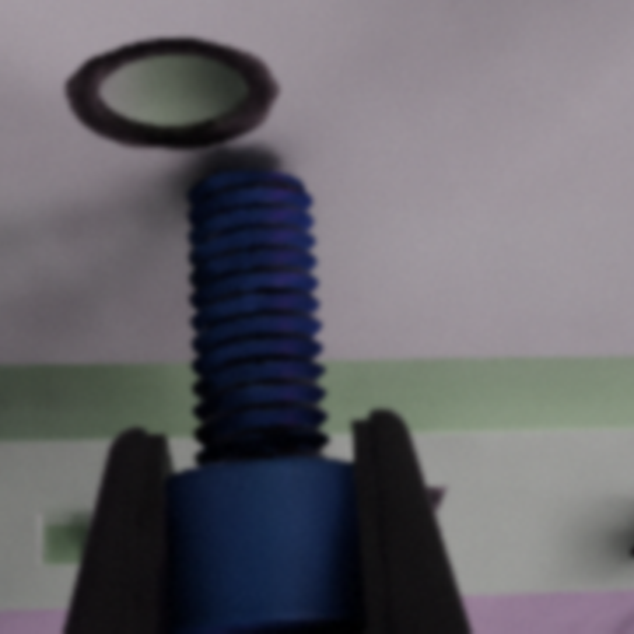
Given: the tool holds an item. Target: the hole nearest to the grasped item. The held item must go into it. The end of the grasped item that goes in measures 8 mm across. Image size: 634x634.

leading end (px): [249, 191]
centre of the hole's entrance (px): [173, 96]
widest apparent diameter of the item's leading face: 126 px
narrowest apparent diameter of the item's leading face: 42 px
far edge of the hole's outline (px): [176, 136]
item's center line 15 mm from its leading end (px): [262, 441]
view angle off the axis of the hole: 58°
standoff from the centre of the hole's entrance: 2 mm
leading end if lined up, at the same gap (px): [173, 122]
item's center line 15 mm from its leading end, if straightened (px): [262, 429]
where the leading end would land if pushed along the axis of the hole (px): [248, 166]

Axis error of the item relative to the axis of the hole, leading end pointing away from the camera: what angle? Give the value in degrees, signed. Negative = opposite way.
-9

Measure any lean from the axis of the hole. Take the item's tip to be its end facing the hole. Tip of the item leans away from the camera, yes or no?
No

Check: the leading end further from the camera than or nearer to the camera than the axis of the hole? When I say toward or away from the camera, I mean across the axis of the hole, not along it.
further

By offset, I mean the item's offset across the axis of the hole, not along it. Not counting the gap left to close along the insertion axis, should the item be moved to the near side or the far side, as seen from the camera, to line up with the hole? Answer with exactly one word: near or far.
near

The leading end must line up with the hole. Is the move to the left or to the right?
left

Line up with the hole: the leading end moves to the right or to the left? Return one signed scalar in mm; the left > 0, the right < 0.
5

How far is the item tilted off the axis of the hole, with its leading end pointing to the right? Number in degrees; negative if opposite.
0
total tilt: 9°
